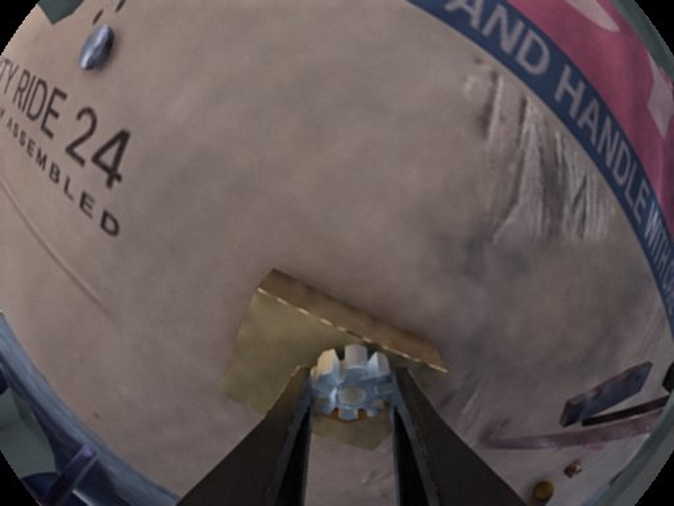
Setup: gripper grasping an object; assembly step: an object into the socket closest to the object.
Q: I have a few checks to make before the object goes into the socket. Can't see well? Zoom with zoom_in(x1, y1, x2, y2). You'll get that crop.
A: zoom_in(250, 250, 480, 480)
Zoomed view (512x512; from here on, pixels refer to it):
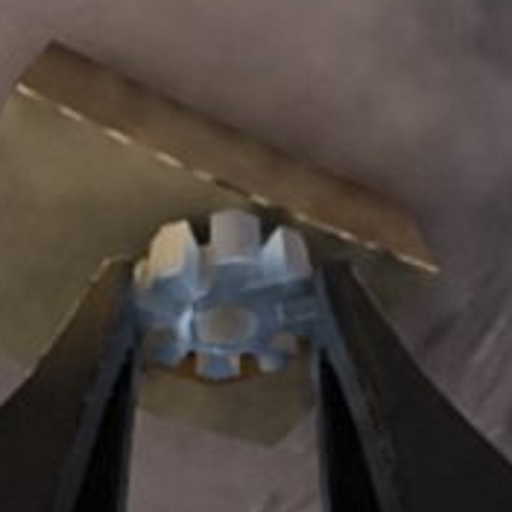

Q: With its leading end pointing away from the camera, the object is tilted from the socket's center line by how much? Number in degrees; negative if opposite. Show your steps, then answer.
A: Leading end at (225, 276)
10 mm back along its center line: (226, 317)
If it were straight, that would be at (226, 313)
The difference has a component of 4.8 px further from the camera
At about 4.24 px/mm, that's 4.8 / 4.24 = 1.1 mm
Its rear end leans asin(1.1 / 10) = 6° that way, so its leading end points nearer to the camera
Answer: -6

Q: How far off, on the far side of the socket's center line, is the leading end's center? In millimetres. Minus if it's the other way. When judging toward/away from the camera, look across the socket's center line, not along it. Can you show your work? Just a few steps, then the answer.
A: Leading end at (225, 276), socket at (219, 327)
Gap along the axis ≈ 4.1 mm
Pushed straight in, it lands at (225, 262)
Its miss has a component of 65.0 px nearer to the camera
Scale that way ≈ 3.79 px/mm
Offset = 65.0 / 3.79 = 17.2 mm
Answer: -17.2

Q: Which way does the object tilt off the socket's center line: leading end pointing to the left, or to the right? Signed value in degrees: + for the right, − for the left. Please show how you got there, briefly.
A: Leading end at (225, 276)
10 mm back along its center line: (226, 317)
If it were straight, that would be at (226, 313)
The difference has a component of 0.1 px to the right
At about 6.03 px/mm, that's 0.1 / 6.03 = 0.0 mm
Its rear end leans asin(0.0 / 10) = 0° that way
Answer: 0
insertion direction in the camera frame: [0.03, -0.23, 0.97]
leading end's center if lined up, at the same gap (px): (219, 342)
